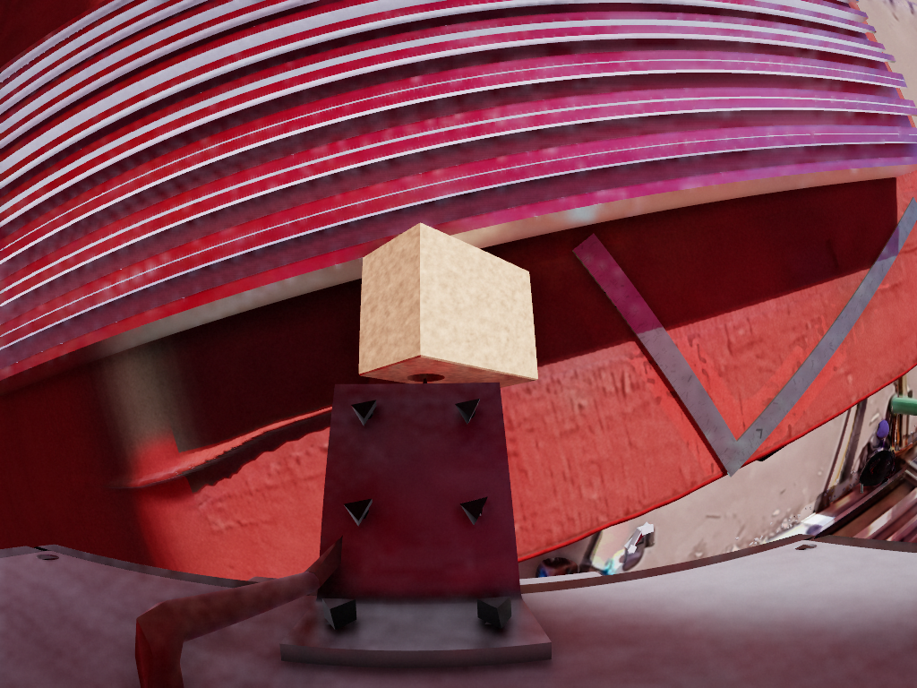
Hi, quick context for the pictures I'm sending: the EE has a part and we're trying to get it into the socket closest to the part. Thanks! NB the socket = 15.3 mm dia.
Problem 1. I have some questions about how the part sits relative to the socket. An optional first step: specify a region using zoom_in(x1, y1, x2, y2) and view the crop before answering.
zoom_in(370, 310, 470, 410)
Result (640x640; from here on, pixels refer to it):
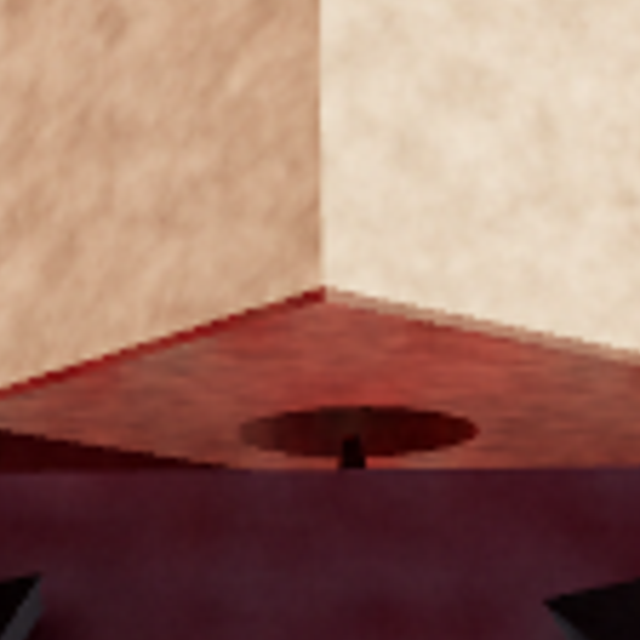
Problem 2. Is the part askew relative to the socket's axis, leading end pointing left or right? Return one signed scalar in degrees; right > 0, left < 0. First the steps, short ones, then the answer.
Leading end at (352, 432)
10 mm back along its center line: (353, 588)
If it were straight, that would be at (355, 597)
The difference has a component of 1.0 px left
At about 16.98 px/mm, that's 1.0 / 16.98 = 0.1 mm
Its back end leans asin(0.1 / 10) = 1° that way, so its leading end points right
Answer: 1
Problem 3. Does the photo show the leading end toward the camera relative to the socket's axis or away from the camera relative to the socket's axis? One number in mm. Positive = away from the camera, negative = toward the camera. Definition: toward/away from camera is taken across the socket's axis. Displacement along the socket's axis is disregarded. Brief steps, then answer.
Leading end at (352, 432), socket at (355, 433)
Gap along the axis ≈ 1.2 mm
Pushed straight in, it lands at (352, 412)
Its miss has a component of 20.8 px toward the camera
Scale that way ≈ 3.49 px/mm
Offset = 20.8 / 3.49 = 6.0 mm
Answer: -6.0
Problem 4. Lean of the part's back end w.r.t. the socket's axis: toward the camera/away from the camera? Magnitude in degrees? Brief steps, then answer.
If it were straight, the part would be seen about 78° from end-on
It's seen about 66° from end-on
Its back end leans 78 - 66 = 12° toward the camera, so its leading end points away from the camera
Answer: Toward, 12°
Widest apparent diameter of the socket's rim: 246 px
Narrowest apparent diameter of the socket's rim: 52 px
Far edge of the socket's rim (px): (355, 458)
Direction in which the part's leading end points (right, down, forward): [-0.04, -0.88, 0.47]
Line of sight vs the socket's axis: 78°
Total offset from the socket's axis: 6.0 mm
